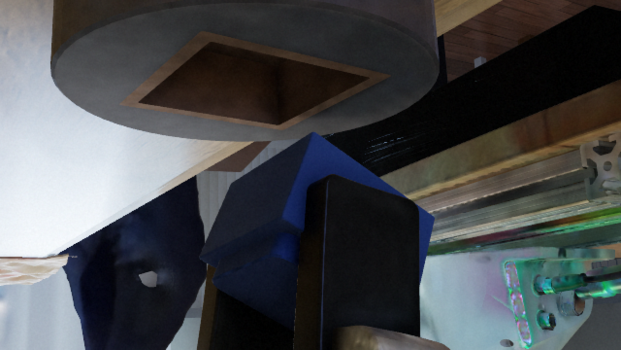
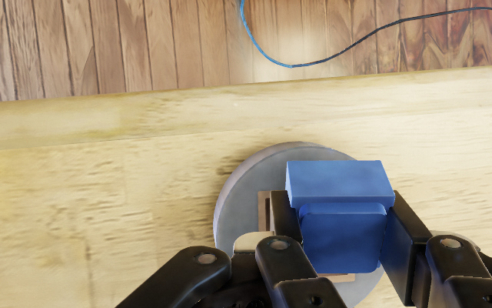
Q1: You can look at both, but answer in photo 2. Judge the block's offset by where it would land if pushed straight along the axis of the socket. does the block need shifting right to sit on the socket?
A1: no
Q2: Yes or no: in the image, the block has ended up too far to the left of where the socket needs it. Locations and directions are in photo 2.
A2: No
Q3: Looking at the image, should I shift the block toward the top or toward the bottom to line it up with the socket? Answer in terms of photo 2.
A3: Shift it toward the bottom of the image.
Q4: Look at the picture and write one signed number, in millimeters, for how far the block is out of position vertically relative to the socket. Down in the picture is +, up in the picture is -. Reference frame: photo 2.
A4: -20.2 mm
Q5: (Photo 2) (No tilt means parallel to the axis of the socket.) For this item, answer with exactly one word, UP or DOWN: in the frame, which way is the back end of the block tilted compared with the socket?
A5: DOWN
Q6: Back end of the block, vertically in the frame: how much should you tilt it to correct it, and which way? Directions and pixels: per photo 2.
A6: 27°, up
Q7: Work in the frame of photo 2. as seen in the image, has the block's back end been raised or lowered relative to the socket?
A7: it's been lowered.
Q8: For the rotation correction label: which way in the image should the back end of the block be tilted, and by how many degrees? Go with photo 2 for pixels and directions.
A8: Right, 5°
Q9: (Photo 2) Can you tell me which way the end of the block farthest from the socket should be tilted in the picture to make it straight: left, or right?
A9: Right
